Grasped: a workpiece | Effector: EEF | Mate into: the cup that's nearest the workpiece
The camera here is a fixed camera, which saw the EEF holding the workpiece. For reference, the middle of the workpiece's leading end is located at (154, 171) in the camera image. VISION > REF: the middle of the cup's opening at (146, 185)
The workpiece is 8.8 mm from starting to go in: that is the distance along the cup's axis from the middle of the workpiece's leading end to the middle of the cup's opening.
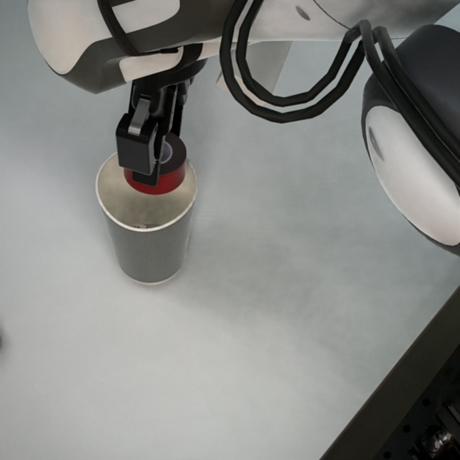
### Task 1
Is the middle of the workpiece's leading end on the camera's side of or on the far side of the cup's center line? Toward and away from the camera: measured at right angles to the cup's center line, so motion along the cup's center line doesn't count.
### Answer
far side
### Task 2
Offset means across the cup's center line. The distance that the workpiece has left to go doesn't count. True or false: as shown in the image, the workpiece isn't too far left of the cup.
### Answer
True
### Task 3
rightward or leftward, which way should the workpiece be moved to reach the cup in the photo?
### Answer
leftward
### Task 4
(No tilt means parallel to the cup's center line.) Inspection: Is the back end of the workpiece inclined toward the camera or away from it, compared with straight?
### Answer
The back end is inclined 10° away from the camera.
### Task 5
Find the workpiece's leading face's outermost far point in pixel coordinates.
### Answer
(152, 147)
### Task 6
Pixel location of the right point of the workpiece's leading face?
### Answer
(185, 170)
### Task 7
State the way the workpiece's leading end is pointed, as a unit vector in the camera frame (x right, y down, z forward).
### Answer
[-0.06, 0.62, 0.78]
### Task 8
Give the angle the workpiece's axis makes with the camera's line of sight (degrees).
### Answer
41 deg
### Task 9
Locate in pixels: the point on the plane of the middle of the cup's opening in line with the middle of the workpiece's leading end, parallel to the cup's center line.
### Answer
(154, 176)
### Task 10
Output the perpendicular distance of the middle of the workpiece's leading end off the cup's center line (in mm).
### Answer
10.9 mm
